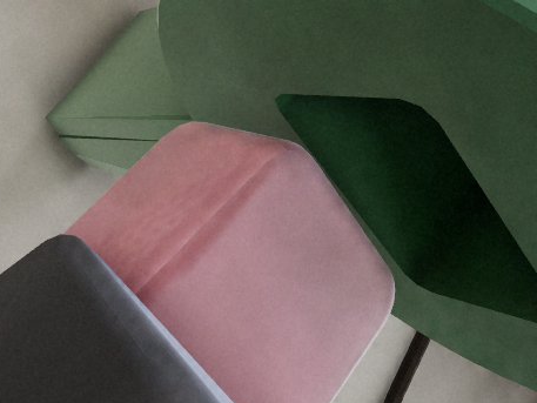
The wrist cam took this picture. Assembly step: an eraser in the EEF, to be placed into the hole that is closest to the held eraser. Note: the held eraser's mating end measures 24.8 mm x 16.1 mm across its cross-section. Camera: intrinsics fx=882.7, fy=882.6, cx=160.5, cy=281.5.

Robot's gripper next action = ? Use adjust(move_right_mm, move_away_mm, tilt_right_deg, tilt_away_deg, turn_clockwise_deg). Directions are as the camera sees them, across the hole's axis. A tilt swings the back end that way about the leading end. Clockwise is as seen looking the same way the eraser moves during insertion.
adjust(9.0, -3.8, 0, -1, -5)

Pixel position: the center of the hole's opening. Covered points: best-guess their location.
(418, 211)

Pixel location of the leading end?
(301, 193)

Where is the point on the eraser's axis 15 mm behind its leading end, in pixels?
(197, 321)

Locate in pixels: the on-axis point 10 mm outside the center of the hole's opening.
(349, 301)

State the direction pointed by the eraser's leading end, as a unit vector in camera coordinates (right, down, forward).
[0.63, -0.76, 0.16]

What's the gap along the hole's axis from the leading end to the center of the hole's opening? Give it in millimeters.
3.7 mm

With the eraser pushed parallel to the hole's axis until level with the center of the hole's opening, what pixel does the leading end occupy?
(325, 163)

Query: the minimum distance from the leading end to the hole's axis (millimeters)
9.7 mm

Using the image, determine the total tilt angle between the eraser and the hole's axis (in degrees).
1°
